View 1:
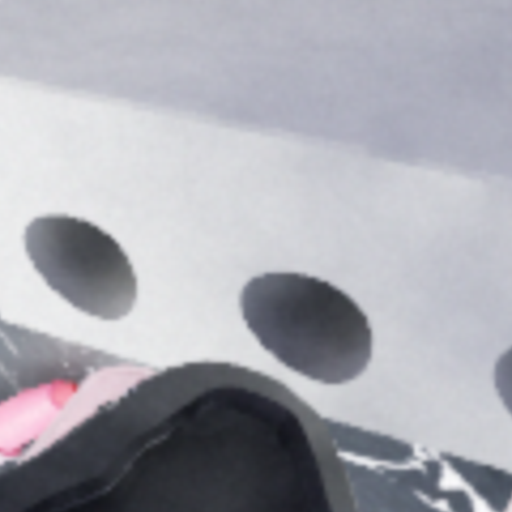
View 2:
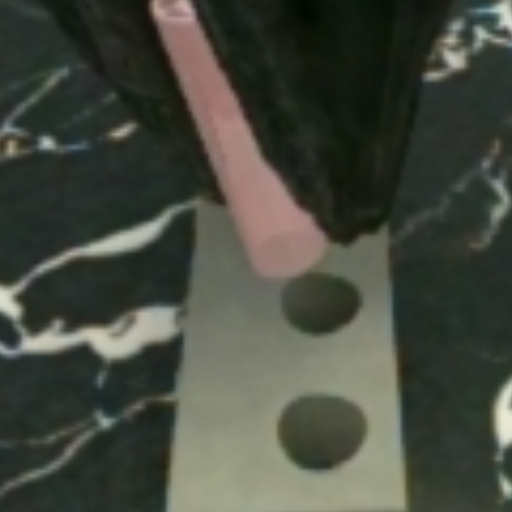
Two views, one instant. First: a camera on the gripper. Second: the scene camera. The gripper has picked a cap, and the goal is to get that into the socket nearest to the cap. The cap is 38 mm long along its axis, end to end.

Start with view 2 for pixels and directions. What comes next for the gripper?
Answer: Swing the cap's rear end 11 deg right and 9 deg towards the camera, pivoting on its leading end. Move the cap 5 mm right and 6 mm away from the camera. Then push it straight in.
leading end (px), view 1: (141, 418)
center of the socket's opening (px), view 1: (307, 327)
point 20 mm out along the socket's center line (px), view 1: (208, 475)
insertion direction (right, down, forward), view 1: [0.50, -0.62, 0.60]
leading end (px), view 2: (287, 252)
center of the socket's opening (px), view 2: (320, 302)
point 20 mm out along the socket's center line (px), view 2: (316, 220)
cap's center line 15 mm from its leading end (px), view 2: (260, 168)
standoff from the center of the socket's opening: 20 mm
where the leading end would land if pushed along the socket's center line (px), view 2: (295, 331)
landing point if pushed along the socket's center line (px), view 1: (243, 279)
